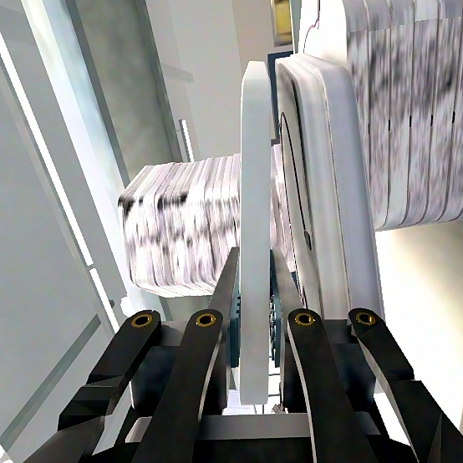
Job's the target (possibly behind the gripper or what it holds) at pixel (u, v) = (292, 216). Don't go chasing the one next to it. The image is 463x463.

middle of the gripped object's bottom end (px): [263, 220]
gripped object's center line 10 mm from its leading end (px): [251, 220]
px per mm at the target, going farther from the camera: 0.1
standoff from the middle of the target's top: 26.2 mm
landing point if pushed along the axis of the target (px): [293, 216]

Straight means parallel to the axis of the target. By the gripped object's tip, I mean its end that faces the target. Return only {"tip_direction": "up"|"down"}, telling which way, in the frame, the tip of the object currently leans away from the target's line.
{"tip_direction": "down"}

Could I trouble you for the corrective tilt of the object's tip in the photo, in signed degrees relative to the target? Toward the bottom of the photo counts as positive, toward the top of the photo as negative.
-7°

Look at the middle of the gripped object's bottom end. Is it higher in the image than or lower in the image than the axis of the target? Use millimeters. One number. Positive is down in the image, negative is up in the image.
0.5

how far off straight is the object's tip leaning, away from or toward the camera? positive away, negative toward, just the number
+5°
